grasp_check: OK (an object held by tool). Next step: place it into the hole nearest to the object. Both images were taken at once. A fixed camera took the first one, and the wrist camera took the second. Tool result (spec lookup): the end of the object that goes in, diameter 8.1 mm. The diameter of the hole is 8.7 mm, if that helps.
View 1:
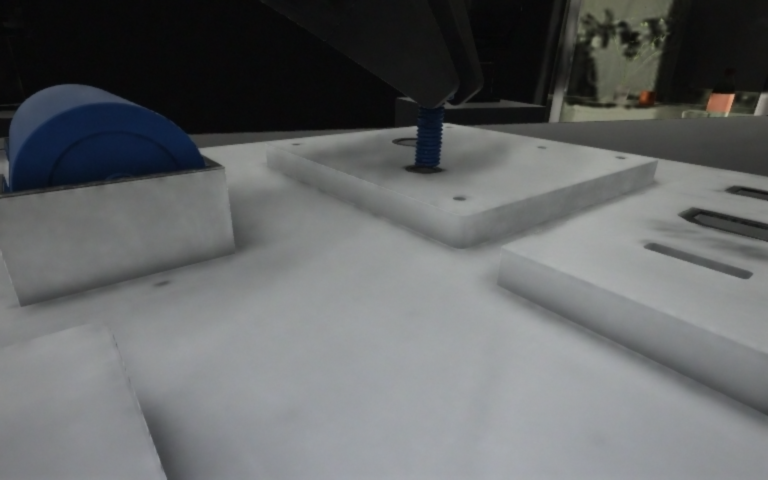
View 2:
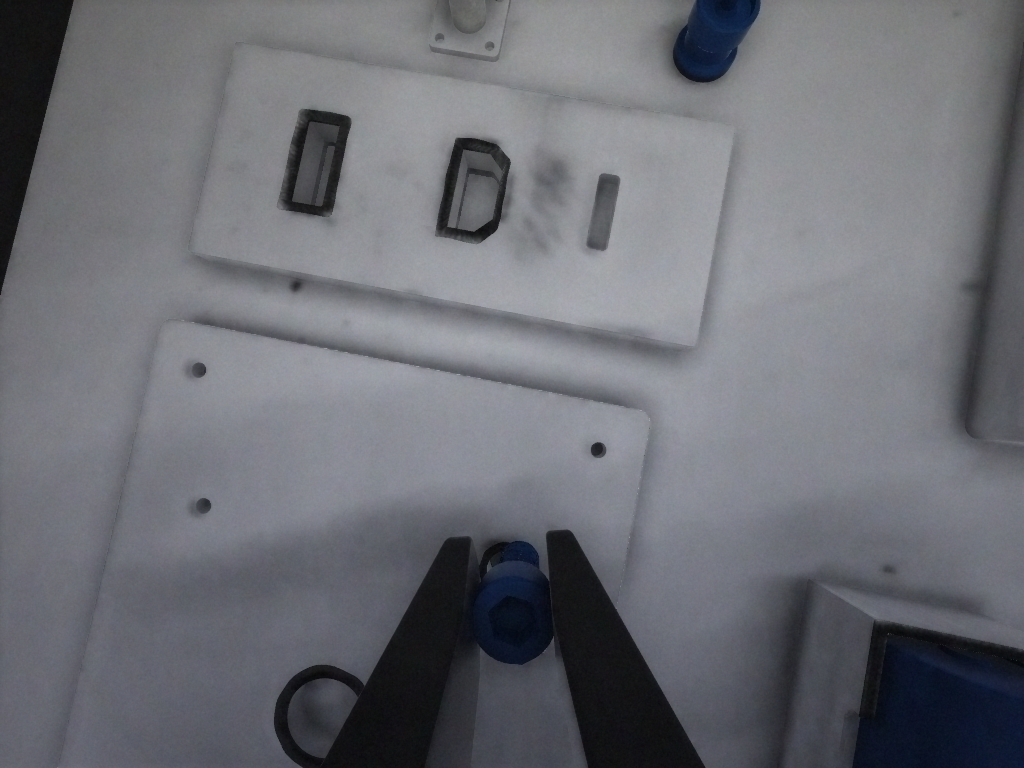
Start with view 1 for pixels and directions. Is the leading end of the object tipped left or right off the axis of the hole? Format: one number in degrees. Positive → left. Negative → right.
1

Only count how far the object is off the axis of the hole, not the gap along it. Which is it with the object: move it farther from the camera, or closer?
Move it farther from the camera, 4 mm.

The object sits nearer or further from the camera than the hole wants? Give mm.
Nearer, 4 mm.
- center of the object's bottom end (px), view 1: x=427, y=164
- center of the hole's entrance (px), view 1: x=423, y=169
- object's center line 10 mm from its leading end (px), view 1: x=429, y=132
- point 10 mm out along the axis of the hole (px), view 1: x=424, y=138
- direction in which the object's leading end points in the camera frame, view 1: [-0.04, 0.92, 0.38]
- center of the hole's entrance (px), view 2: x=506, y=571
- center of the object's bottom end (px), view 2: x=519, y=560
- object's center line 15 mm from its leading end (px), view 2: x=516, y=587
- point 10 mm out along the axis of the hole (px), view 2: x=504, y=590
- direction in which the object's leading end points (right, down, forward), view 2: [0.05, 0.06, 1.00]
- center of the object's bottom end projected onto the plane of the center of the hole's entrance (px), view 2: x=519, y=556
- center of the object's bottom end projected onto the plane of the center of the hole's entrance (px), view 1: x=426, y=172

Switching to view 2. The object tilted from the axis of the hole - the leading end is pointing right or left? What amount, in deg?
1 degree right

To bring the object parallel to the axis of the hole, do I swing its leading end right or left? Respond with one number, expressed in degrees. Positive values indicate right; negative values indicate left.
-1

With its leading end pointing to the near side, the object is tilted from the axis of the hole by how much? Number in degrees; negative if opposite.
-1
